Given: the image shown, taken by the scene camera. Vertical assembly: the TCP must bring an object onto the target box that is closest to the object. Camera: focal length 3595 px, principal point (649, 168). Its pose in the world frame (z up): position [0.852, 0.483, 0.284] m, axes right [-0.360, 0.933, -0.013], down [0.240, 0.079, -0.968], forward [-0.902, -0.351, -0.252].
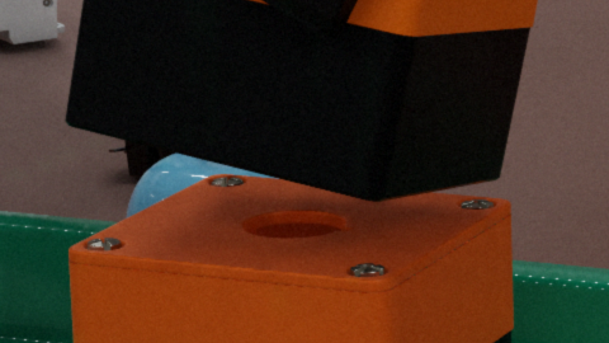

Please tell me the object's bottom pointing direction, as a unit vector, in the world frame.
[0.18, -0.14, -0.97]
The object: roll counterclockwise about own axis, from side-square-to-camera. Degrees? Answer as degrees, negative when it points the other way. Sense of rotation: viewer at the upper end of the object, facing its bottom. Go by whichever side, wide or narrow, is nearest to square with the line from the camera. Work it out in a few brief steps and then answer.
Across its bottom, its midline runs from (135, 115) to (443, 191)
Square to the camera, that would run from (115, 122) to (457, 182)
So it's rolled about 24° clockwise
Final answer: -24
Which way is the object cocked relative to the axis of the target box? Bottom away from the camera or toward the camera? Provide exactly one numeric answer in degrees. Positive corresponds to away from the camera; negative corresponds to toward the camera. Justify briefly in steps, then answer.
If it were straight, the object would be seen about 76° from end-on
It's seen about 81° from end-on
Its upper end leans 81 - 76 = 5° away from the camera, so its bottom points toward the camera
Final answer: -5
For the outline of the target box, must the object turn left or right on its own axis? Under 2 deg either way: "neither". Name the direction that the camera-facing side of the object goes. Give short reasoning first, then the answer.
Across its bottom, its midline runs from (135, 115) to (443, 191)
Matched to the target box, that would run from (136, 115) to (442, 191)
So it's rolled about 0°
Final answer: neither
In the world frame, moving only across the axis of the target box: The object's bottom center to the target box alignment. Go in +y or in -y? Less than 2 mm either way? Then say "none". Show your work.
Move right ≈ 0.9 mm, along [-0.46, 0.89, 0.00]
Move away from the camera ≈ 3.0 mm, along [-0.89, -0.46, 0.00]
y: 0.9 × 0.89 + 3.0 × -0.46 = -0.6 mm
Final answer: none
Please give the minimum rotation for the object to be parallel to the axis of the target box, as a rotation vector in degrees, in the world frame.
[8, 10, 0]
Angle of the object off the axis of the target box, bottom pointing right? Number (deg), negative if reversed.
-12
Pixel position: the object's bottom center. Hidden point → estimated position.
(287, 152)
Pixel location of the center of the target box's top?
(294, 223)
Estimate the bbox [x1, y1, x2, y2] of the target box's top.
[59, 171, 518, 282]
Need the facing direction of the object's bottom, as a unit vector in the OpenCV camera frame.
[-0.19, 0.97, 0.14]
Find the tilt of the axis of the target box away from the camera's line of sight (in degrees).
75 deg
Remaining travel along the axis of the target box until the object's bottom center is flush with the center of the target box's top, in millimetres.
17.0 mm
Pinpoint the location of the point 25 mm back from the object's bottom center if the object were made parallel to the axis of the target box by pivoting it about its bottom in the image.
(282, 42)
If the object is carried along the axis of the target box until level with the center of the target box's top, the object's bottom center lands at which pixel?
(290, 227)
